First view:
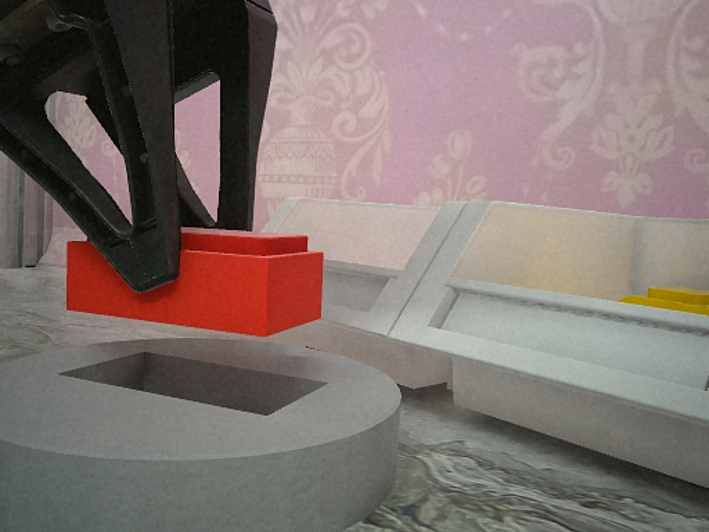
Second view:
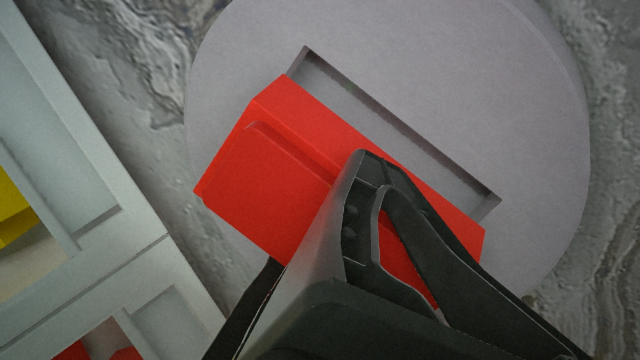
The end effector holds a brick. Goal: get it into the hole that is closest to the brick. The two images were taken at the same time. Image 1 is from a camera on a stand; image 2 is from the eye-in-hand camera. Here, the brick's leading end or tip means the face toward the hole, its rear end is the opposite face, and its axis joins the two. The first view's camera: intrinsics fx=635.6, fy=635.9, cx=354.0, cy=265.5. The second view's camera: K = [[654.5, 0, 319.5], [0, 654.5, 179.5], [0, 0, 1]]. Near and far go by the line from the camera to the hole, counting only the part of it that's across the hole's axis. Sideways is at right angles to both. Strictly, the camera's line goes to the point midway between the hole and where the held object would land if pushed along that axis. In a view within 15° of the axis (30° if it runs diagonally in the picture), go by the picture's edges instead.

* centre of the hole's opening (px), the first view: (195, 378)
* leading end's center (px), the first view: (195, 314)
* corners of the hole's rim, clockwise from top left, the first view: (55, 374), (144, 351), (329, 382), (266, 416)
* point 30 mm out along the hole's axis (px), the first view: (199, 275)
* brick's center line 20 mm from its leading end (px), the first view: (197, 244)
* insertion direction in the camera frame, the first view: [-0.06, 1.00, 0.08]
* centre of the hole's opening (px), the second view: (366, 166)
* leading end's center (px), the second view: (349, 193)
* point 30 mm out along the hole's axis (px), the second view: (334, 218)
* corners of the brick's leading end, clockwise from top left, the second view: (282, 72), (486, 230), (410, 301), (225, 159)
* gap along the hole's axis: 19.0 mm
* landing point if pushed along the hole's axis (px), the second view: (369, 162)
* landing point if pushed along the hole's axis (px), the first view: (192, 379)
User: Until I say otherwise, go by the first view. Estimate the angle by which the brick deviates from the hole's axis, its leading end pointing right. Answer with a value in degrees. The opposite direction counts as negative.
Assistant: +0.9
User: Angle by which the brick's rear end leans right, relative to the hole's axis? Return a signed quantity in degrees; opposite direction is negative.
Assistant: -0.9
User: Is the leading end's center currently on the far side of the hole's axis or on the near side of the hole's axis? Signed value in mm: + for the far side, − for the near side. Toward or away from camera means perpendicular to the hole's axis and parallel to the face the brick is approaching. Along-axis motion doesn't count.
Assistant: -1.3
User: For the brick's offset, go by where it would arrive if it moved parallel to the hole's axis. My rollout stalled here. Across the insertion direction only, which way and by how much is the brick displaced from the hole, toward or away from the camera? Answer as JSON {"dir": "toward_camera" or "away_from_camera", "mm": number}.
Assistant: {"dir": "toward_camera", "mm": 1.3}
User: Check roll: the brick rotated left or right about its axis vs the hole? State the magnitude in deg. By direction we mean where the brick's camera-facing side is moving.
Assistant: right, 0.1°
